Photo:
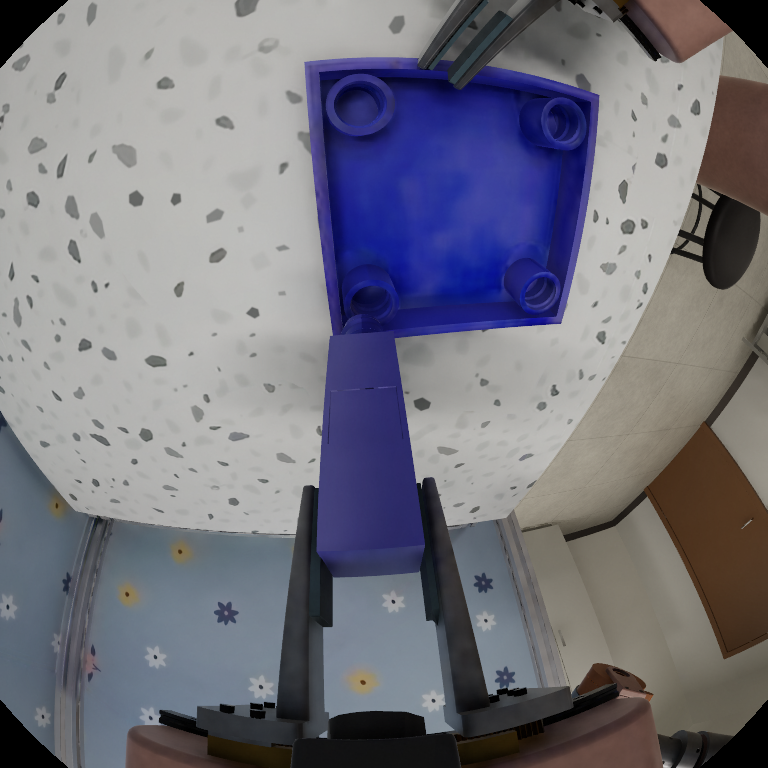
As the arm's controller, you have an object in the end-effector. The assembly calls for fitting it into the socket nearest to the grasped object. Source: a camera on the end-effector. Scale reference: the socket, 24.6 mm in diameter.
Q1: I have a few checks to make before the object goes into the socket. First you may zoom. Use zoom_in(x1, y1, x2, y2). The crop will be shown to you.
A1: zoom_in(250, 240, 470, 460)
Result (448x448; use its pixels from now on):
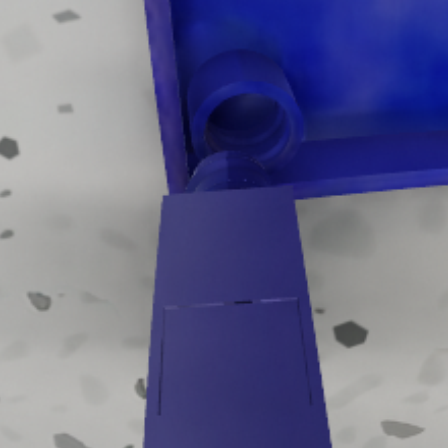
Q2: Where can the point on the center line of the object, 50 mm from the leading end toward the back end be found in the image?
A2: (234, 312)
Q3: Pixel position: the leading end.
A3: (229, 181)
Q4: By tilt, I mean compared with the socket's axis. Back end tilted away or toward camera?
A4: away
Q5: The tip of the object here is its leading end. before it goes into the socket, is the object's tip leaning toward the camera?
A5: yes
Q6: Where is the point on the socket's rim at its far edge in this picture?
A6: (255, 168)
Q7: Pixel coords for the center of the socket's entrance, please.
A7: (247, 132)
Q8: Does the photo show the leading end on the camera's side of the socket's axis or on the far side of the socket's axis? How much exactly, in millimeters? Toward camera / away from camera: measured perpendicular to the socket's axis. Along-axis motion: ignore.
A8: Far side, 4.4 mm
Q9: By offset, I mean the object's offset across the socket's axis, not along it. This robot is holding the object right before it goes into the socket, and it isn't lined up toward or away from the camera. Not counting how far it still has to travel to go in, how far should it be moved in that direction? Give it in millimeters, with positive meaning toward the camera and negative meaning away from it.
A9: +4.4 mm
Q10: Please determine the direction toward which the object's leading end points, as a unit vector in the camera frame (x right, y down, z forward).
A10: [-0.07, -0.68, 0.73]
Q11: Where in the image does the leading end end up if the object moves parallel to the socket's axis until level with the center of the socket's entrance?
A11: (224, 151)
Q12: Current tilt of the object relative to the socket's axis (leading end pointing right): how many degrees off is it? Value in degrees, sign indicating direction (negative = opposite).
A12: 5
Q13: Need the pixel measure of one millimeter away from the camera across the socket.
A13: 3.0
